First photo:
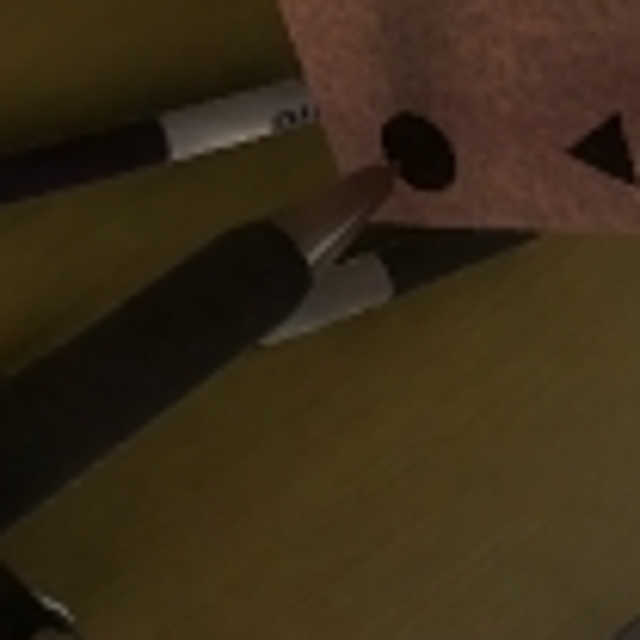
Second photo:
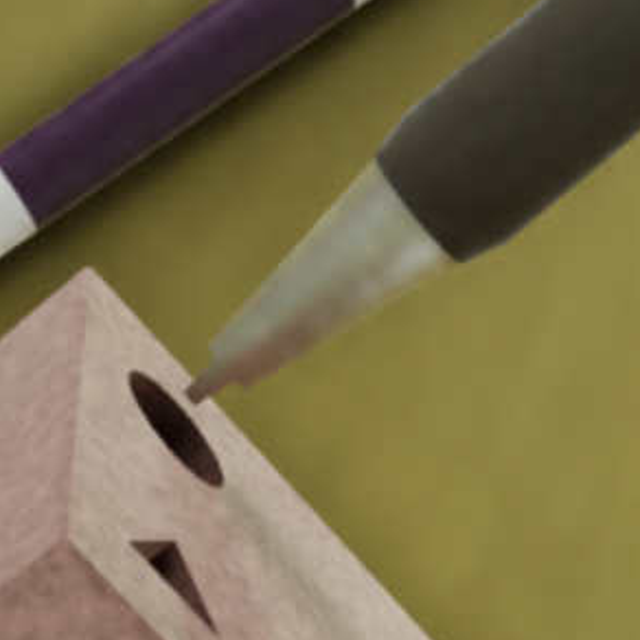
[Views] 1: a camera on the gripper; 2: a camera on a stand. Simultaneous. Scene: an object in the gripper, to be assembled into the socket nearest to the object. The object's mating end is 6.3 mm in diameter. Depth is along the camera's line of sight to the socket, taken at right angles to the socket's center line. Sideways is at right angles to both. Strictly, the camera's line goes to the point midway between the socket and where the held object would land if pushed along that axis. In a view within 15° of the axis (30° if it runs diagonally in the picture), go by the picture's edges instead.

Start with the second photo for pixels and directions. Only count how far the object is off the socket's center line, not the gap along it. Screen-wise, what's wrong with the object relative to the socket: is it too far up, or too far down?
It's too far up on the screen.

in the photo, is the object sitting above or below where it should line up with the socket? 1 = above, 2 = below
1

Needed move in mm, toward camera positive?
1.6 mm

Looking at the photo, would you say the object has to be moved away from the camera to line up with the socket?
No
